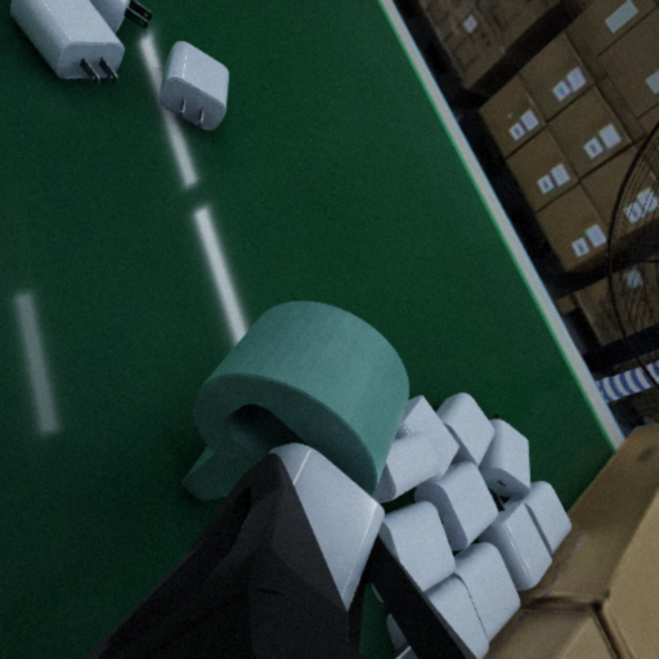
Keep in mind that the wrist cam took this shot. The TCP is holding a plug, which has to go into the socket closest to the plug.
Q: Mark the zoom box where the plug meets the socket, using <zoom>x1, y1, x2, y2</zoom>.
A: <zoom>170, 260, 510, 600</zoom>
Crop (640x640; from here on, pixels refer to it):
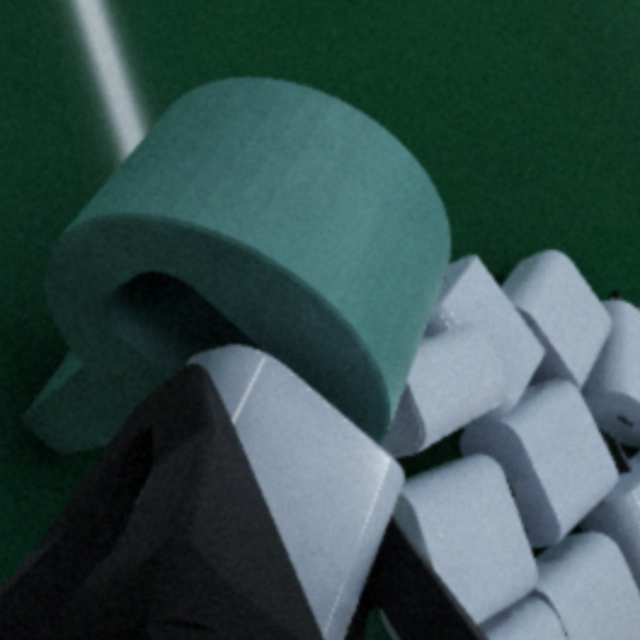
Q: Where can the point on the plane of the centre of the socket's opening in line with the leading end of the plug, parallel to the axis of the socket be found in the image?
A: (305,398)
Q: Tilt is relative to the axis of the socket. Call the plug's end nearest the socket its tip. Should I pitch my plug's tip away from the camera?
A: Yes.
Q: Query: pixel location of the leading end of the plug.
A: (296,416)
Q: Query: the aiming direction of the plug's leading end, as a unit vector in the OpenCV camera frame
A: [0.42, -0.67, 0.61]
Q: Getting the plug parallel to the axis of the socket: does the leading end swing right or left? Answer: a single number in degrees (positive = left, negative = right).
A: 0.5
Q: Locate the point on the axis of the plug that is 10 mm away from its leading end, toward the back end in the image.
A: (272,466)
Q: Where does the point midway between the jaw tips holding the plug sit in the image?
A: (266,459)
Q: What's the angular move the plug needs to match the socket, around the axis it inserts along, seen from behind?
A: 2.5 degrees counterclockwise
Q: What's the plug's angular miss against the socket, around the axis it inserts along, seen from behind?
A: 2.5 degrees clockwise
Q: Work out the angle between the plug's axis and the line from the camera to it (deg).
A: 68.1°
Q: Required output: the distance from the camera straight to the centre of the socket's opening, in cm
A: 17.4 cm
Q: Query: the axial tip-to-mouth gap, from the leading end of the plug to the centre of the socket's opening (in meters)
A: 0.0040 m
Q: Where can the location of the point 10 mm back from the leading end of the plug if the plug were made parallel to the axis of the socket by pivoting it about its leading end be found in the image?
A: (274,464)
